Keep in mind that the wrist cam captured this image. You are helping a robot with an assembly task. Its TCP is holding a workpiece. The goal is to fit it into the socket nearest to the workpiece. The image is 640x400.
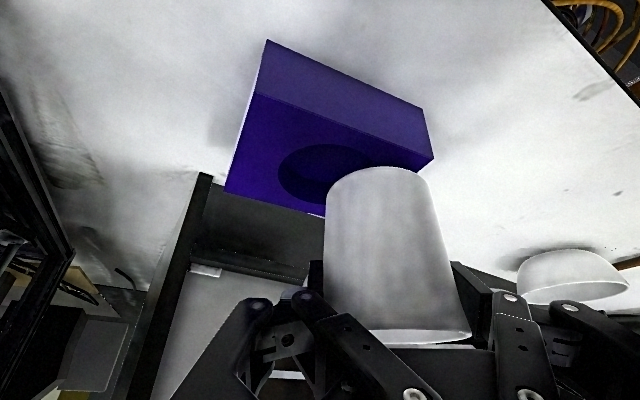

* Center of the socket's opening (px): (327, 178)
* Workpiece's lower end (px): (376, 193)
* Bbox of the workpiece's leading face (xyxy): [328, 164, 426, 216]
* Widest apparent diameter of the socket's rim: 100 px
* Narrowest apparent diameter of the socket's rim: 60 px
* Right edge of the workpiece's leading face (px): (425, 191)
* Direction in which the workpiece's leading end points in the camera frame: [0.01, -0.86, 0.52]
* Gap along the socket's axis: 12.8 mm
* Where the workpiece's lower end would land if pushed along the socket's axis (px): (374, 177)
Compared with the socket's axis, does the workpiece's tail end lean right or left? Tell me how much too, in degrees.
Right, 1°
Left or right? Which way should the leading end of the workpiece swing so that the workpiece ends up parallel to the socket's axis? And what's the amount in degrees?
Right, 1°
